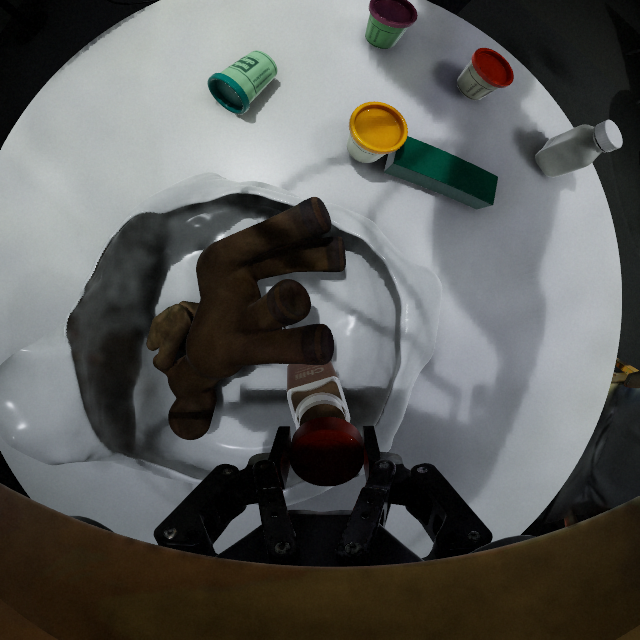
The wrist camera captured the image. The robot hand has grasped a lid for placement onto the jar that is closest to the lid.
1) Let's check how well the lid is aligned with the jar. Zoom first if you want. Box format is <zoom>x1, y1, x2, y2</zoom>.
<zoom>280, 370, 400, 490</zoom>
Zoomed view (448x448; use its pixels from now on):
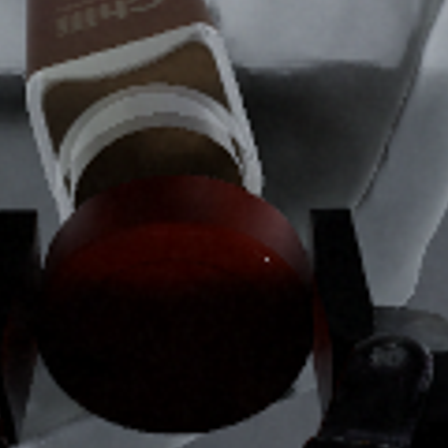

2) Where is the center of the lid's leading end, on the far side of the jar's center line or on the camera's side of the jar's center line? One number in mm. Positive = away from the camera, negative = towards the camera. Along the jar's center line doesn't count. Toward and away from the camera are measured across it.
0

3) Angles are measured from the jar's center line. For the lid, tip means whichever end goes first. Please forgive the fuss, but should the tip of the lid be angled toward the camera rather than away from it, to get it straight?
No

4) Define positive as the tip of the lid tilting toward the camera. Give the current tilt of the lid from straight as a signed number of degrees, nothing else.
3

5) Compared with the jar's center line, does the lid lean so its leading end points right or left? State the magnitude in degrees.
8° right

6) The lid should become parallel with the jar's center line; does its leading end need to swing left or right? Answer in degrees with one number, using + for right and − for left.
-8

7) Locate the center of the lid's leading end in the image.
(176, 284)

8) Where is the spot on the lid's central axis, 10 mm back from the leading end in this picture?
(174, 320)

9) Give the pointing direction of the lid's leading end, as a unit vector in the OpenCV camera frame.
[0.05, -0.24, 0.97]

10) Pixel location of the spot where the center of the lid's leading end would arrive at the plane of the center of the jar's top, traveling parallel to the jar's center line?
(159, 203)

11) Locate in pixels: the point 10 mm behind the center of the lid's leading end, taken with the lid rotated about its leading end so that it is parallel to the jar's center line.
(183, 316)

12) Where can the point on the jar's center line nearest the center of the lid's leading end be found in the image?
(178, 285)

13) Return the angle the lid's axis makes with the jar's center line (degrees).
9
